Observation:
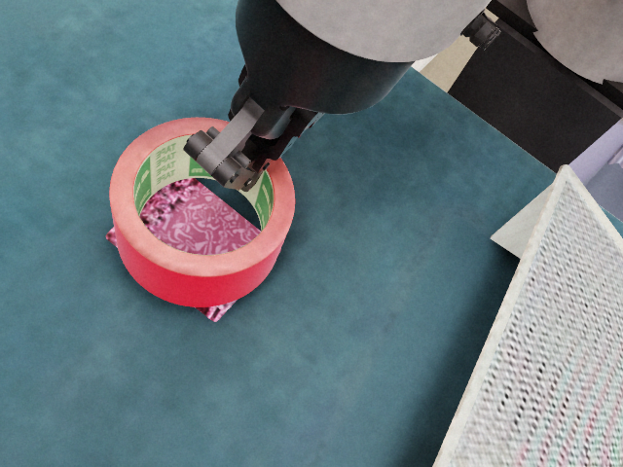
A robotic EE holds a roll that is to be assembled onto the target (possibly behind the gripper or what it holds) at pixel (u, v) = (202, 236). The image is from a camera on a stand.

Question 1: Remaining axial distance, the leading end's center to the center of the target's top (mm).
3 mm
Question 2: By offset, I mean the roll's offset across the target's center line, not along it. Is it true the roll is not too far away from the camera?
No
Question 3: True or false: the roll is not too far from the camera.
False
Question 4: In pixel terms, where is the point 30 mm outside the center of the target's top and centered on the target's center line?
(205, 214)
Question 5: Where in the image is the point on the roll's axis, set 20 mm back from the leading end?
(202, 215)
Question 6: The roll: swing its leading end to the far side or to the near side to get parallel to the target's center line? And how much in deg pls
0°
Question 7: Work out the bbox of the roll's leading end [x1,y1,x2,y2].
[116, 162, 280, 307]
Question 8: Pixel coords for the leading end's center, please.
(200, 230)
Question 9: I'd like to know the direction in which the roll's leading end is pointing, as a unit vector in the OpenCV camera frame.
[-0.22, 0.44, 0.87]
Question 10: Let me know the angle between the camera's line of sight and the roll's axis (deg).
26°
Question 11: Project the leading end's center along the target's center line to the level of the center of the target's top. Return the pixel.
(200, 232)
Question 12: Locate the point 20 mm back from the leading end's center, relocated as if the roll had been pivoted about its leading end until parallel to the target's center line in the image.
(203, 215)
